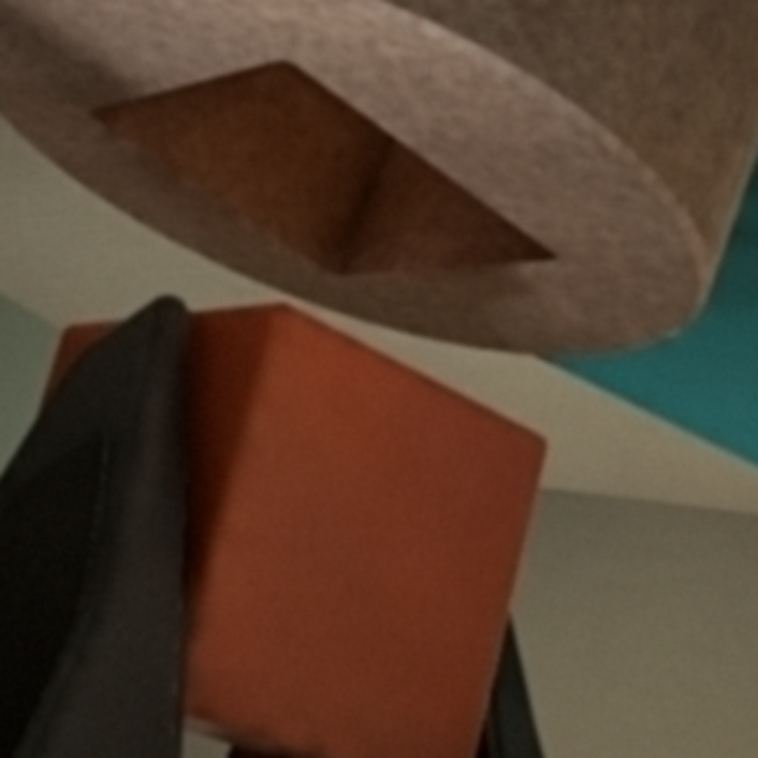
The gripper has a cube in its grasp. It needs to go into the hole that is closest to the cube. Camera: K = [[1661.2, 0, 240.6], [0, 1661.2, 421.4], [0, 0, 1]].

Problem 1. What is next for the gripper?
Swing the cube's tail end 6.3° left, pivoting on its leading end. Twist it 2.7° counterclockwise, as seen from its tail end. Shift the cube 5.2 mm left and 1.3 mm closer to the camera. Then push it straight in.
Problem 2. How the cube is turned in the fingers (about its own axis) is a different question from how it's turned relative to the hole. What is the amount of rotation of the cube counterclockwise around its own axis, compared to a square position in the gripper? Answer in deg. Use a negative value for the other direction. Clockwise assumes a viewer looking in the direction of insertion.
0.3
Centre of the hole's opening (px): x=314, y=183
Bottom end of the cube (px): x=302, y=377
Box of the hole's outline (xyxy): [83, 57, 562, 276]
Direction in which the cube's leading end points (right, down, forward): [0.27, -0.94, 0.21]
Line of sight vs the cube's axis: 75.6°
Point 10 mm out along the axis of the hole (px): x=269, y=289
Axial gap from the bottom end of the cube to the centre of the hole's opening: 15.5 mm
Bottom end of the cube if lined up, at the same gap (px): x=245, y=350
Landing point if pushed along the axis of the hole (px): x=369, y=211
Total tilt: 6.3°
